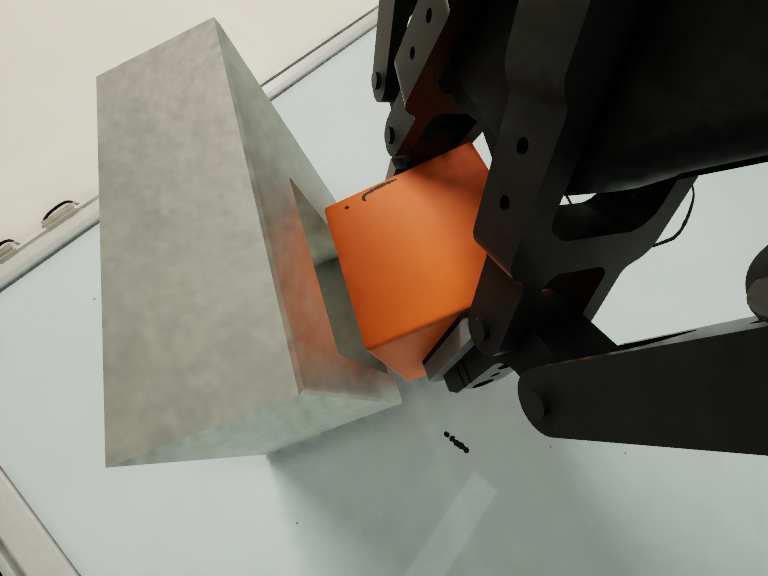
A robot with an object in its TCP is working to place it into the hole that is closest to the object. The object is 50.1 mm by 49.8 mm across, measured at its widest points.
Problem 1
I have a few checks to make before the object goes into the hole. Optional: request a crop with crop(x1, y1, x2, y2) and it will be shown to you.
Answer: crop(210, 160, 540, 490)
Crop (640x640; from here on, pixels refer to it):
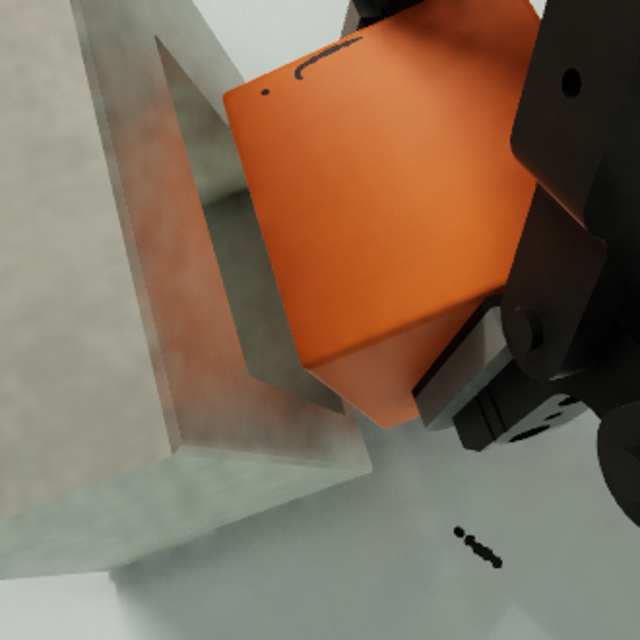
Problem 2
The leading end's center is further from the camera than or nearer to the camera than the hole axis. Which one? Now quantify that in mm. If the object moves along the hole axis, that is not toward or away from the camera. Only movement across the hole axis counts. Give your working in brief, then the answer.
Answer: Leading end at (307, 276), hole at (261, 248)
Gap along the axis ≈ 2.8 mm
Pushed straight in, it lands at (292, 281)
Its miss has a component of 16.0 px further from the camera
Scale that way ≈ 1.12 px/mm
Offset = 16.0 / 1.12 = 14.3 mm
Answer: Further, 14.3 mm
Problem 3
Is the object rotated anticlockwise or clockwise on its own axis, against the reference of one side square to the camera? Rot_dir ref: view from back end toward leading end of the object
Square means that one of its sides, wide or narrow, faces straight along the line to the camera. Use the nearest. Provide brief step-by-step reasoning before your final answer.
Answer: Across its leading end, its midline runs from (271, 167) to (349, 407)
Square to the camera, that would run from (253, 147) to (361, 405)
So it's rolled about 27° clockwise
Answer: Clockwise
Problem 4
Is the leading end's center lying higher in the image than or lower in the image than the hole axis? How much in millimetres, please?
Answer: Lower, 7.2 mm
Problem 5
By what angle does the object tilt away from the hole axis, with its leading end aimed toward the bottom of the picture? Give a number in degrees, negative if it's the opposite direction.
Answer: +1
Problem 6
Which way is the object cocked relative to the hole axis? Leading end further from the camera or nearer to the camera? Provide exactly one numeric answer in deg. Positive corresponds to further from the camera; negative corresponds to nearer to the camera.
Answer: +1
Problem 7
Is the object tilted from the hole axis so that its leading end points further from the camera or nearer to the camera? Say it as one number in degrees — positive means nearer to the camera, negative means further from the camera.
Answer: -1
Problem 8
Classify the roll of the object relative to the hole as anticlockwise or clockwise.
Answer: Clockwise
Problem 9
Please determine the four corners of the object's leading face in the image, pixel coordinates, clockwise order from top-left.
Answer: (217, 91), (311, 221), (382, 432), (300, 371)
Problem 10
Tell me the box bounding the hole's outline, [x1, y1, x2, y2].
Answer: [152, 30, 346, 416]
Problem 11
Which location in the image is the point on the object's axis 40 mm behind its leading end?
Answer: (518, 187)
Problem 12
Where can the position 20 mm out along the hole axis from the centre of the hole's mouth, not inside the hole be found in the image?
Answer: (379, 200)
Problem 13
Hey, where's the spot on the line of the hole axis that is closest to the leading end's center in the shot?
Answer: (277, 241)
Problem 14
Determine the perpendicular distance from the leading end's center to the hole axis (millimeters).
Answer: 16.0 mm
